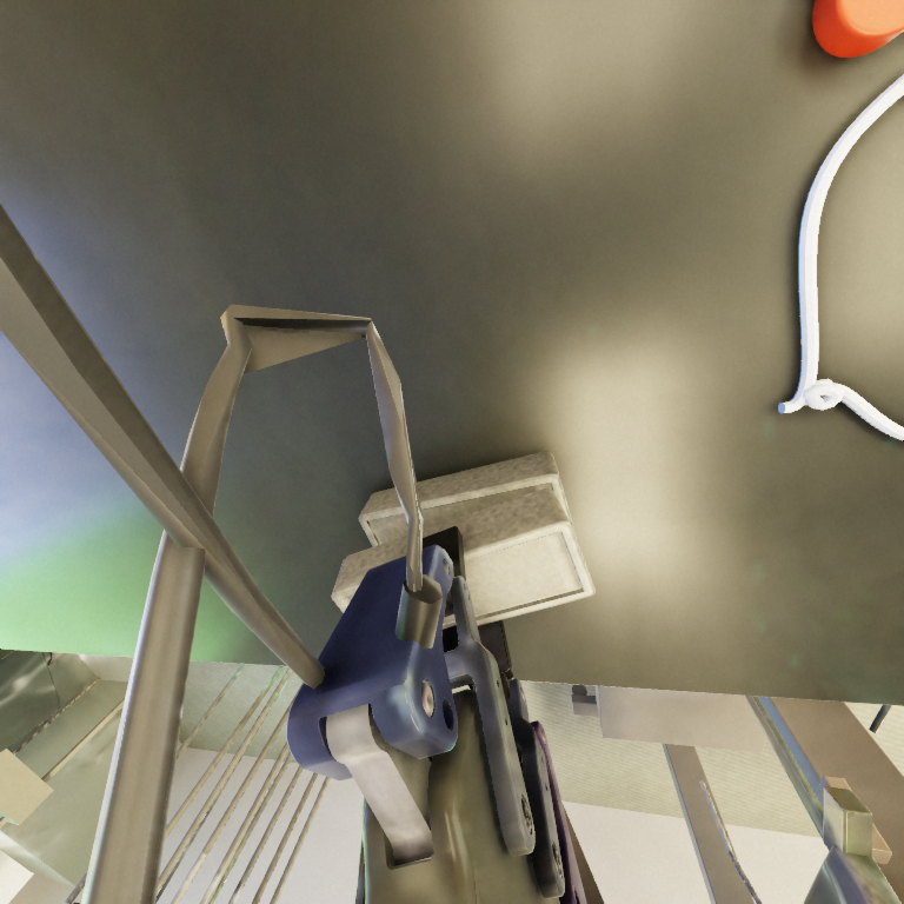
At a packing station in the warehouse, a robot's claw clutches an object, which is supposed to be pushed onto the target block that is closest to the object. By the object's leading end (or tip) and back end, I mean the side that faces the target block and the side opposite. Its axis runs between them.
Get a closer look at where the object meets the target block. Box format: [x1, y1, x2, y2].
[230, 320, 680, 770]
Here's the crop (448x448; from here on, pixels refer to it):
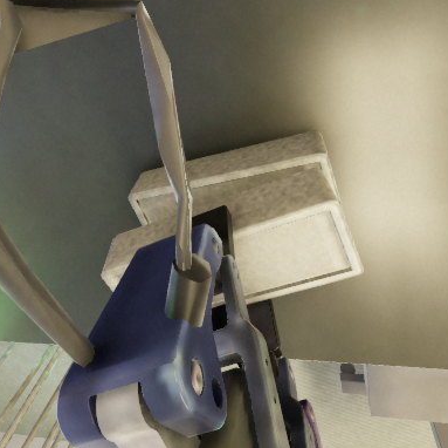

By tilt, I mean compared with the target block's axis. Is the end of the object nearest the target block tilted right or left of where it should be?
left

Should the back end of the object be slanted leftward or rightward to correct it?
It should be slanted leftward.

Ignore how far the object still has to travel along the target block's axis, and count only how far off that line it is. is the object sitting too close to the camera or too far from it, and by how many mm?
too far from the camera, 7.4 mm

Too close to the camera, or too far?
Too far.

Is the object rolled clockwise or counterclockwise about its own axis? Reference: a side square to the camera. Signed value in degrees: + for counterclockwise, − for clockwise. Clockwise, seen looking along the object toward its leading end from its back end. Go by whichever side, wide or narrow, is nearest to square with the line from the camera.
26

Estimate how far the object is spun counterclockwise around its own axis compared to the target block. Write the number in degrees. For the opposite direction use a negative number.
4

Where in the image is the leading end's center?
(226, 232)

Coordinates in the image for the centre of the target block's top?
(229, 209)

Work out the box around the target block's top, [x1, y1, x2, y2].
[125, 151, 347, 254]

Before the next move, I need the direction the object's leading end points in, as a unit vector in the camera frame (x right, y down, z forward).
[0.05, -0.41, 0.91]

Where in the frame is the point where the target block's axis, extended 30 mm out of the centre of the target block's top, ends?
(220, 244)

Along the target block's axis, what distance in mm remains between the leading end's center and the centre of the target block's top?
11.2 mm

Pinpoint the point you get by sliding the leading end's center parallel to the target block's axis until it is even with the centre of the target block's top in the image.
(229, 220)
